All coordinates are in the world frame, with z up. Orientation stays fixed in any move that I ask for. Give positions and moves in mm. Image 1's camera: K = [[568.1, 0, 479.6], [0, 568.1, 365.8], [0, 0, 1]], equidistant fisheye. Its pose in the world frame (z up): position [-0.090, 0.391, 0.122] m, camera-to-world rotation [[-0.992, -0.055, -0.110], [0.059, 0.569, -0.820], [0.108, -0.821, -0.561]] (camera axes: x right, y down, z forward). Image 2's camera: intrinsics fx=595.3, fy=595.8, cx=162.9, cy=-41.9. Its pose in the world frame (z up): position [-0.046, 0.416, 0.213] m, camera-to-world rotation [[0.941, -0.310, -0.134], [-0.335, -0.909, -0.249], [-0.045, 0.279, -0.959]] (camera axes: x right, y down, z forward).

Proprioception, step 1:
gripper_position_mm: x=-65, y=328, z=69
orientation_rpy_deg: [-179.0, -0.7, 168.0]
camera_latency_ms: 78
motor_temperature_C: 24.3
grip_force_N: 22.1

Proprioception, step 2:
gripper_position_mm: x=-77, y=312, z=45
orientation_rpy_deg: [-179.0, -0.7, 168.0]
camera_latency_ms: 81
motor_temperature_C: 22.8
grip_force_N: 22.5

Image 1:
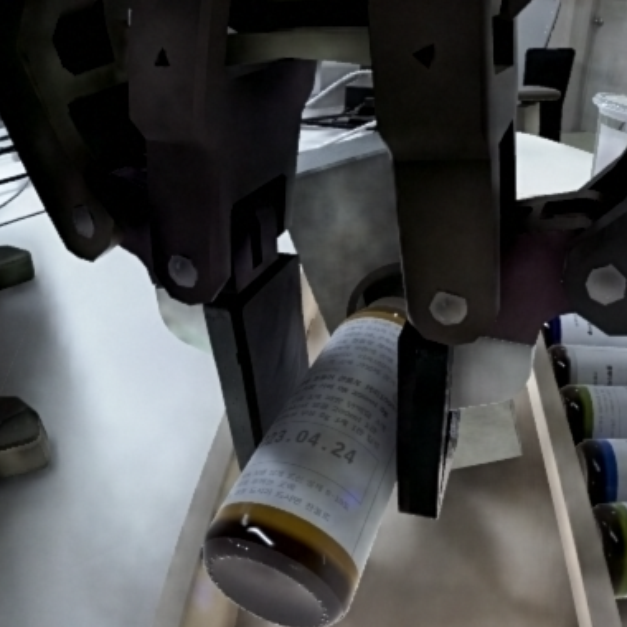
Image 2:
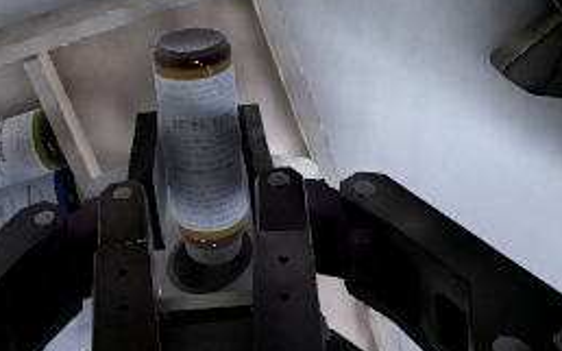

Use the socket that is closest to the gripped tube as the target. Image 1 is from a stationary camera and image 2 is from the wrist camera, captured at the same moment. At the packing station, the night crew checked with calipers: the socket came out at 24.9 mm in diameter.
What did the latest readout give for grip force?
22.5 N
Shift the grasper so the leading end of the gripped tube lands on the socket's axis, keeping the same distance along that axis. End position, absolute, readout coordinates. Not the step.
x=-79, y=312, z=47
